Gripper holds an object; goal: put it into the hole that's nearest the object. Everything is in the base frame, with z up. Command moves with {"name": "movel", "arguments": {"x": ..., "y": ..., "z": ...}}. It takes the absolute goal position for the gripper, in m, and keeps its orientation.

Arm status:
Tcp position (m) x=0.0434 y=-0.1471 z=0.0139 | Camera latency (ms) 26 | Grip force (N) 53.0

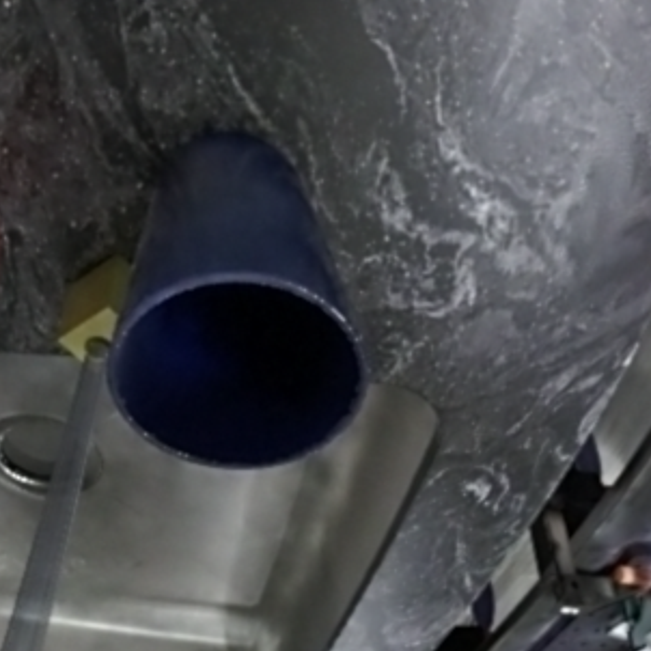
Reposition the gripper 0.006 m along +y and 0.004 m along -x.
{"name": "movel", "arguments": {"x": 0.0394, "y": -0.1411, "z": 0.0139}}
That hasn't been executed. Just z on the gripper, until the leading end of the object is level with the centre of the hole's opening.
{"name": "movel", "arguments": {"x": 0.0434, "y": -0.1471, "z": 0.0124}}
